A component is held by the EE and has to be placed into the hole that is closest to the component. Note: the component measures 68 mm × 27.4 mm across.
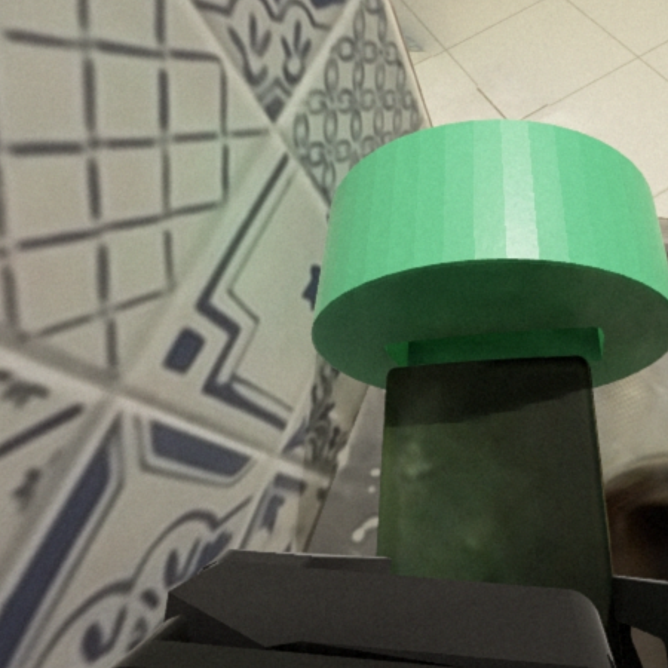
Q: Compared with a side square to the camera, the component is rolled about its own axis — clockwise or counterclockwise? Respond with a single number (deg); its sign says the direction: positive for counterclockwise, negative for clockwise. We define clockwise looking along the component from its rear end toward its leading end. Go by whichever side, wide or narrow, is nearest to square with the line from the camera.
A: 8
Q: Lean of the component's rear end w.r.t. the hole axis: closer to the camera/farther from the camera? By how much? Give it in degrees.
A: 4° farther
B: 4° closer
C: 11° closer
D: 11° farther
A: A
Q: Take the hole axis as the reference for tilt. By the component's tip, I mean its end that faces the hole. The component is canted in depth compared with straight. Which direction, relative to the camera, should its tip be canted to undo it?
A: Away from the camera
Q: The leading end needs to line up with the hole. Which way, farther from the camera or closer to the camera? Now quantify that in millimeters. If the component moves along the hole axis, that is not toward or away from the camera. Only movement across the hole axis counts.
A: 2.1 mm closer
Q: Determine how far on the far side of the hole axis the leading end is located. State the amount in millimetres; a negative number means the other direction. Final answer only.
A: 2.1
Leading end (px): (488, 367)
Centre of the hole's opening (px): (495, 351)
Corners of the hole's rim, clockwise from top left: (377, 342), (604, 323), (602, 360), (406, 374)
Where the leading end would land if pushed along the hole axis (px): (488, 354)
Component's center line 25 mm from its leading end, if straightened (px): (490, 441)
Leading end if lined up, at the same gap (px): (495, 365)
